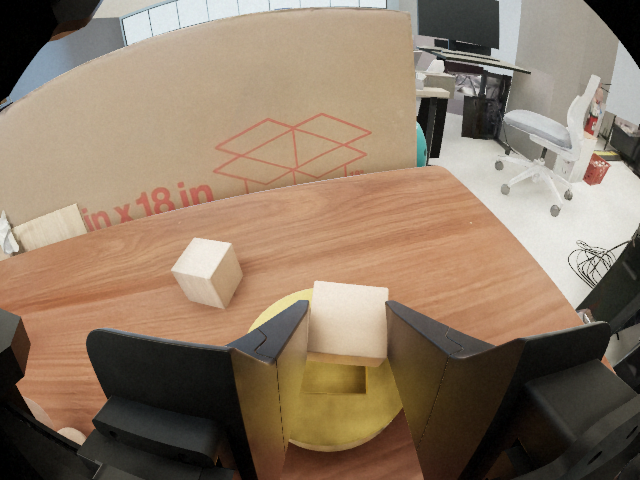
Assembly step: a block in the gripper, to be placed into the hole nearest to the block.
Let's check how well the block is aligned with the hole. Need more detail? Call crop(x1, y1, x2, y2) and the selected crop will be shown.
crop(240, 240, 460, 460)
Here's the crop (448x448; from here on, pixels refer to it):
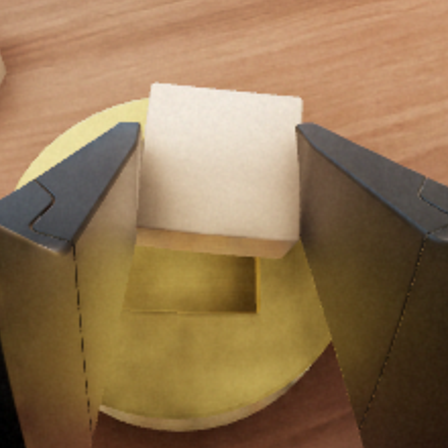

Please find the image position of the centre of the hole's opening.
[176, 236]

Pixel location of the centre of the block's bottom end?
[214, 186]

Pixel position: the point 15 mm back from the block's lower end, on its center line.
[221, 160]

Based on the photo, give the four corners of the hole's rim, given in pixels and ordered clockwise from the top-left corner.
[104, 166], [257, 169], [260, 313], [85, 307]

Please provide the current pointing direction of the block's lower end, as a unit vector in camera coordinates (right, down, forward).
[-0.01, 0.59, 0.81]

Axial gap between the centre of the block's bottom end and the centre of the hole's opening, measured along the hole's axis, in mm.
8.9 mm

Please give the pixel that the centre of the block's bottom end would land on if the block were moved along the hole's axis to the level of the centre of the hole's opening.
[213, 205]

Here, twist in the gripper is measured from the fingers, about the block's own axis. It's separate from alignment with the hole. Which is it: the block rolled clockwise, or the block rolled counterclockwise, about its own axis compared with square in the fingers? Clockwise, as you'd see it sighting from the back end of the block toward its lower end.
clockwise

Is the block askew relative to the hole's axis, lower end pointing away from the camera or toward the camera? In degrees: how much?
away, 11 deg

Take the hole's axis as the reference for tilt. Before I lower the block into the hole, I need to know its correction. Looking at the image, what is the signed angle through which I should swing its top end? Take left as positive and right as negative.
3°

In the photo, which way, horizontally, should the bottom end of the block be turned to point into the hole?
Right

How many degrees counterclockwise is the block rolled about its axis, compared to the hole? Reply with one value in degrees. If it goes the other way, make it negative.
-4

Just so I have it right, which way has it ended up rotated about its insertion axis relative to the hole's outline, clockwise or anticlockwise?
Clockwise

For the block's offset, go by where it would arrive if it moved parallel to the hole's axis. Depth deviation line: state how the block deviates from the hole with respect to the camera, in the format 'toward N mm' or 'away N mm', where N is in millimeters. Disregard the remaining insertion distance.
away 7.2 mm

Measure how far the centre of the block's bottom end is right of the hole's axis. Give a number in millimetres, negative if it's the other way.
7.8

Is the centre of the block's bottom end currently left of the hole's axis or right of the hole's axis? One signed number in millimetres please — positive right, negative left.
7.8

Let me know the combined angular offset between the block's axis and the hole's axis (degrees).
11 deg
